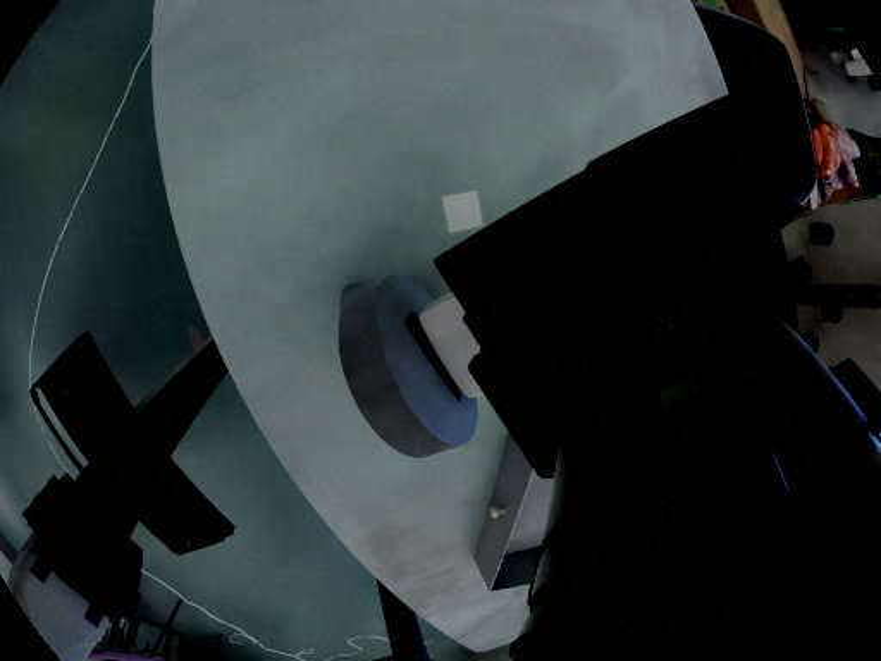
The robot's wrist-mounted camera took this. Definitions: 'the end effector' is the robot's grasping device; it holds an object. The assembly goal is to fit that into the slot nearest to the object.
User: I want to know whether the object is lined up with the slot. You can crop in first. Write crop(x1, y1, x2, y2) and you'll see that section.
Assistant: crop(330, 260, 510, 440)
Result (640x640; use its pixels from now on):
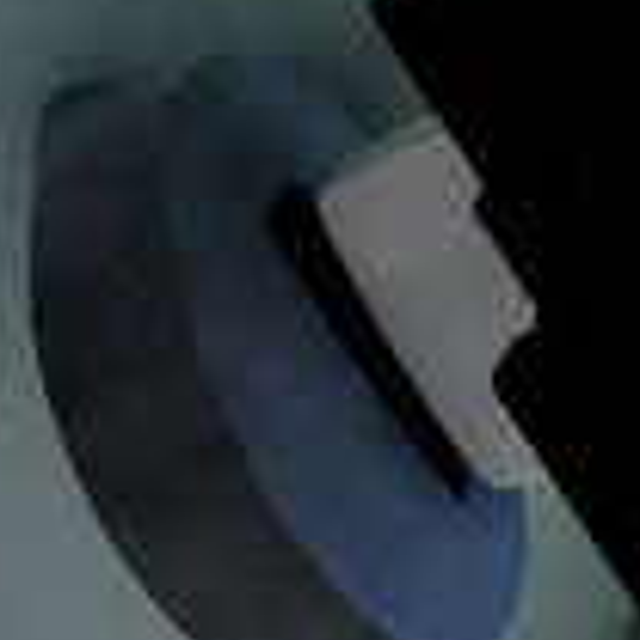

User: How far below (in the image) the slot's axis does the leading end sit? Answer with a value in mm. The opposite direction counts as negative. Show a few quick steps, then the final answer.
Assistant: Leading end at x=405, y=331, slot at x=377, y=341
Gap along the axis ≈ 4.3 mm
Pushed straight in, it lands at x=381, y=342
Its miss has a component of 2.1 px toward the bottom of the picture
Scale that way ≈ 6.32 px/mm
Offset = 2.1 / 6.32 = 0.3 mm
Answer: +0.3

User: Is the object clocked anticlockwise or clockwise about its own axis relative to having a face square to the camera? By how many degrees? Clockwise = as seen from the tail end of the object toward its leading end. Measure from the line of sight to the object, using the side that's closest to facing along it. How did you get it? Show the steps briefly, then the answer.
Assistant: Across its leading end, its midline runs from x=322, y=193 to x=482, y=460
Square to the camera, that would run from x=338, y=185 to x=472, y=478
So it's rolled about 17° anticlockwise
Answer: 17° anticlockwise

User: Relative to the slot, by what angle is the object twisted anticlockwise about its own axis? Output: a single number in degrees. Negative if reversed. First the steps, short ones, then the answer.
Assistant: Across its leading end, its midline runs from x=322, y=193 to x=482, y=460
Matched to the slot, that would run from x=315, y=204 to x=485, y=445
So it's rolled about 9° clockwise
Answer: -9

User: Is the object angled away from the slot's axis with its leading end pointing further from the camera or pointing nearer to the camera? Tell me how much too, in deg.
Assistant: 1° further

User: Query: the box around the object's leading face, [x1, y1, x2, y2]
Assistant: [305, 176, 491, 489]

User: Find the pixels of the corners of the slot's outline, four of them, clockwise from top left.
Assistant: x=289, y=167, x=471, y=433, x=462, y=510, x=261, y=228

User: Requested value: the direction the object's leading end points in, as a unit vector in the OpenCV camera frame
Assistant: [-0.84, 0.41, 0.36]

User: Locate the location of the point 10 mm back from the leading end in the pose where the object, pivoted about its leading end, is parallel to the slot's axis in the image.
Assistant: x=460, y=307

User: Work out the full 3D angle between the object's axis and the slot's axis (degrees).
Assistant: 1
